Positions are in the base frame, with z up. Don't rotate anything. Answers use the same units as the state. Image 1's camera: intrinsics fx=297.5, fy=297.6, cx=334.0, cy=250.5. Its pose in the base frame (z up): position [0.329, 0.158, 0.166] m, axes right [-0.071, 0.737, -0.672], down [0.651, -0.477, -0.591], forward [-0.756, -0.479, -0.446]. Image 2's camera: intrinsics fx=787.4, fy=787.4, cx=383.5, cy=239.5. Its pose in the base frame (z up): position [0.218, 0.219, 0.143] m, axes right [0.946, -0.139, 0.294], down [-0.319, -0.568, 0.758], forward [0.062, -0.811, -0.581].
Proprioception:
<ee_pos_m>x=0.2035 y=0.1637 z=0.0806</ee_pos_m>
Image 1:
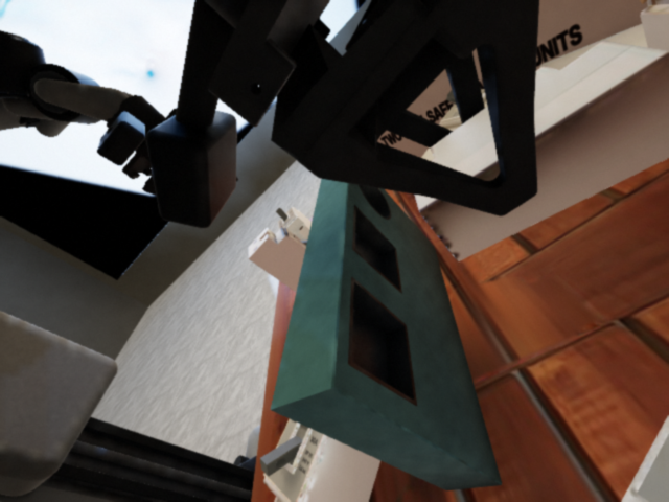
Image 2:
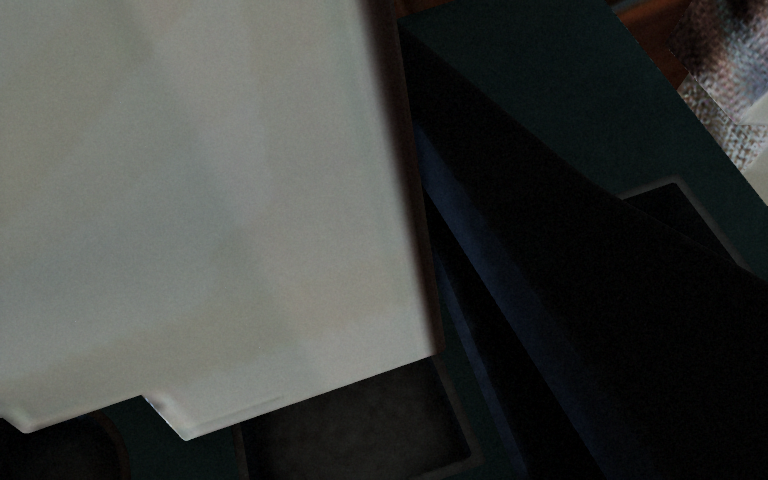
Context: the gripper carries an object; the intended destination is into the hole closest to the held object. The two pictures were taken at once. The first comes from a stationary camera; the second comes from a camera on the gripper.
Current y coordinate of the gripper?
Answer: 0.1637 m
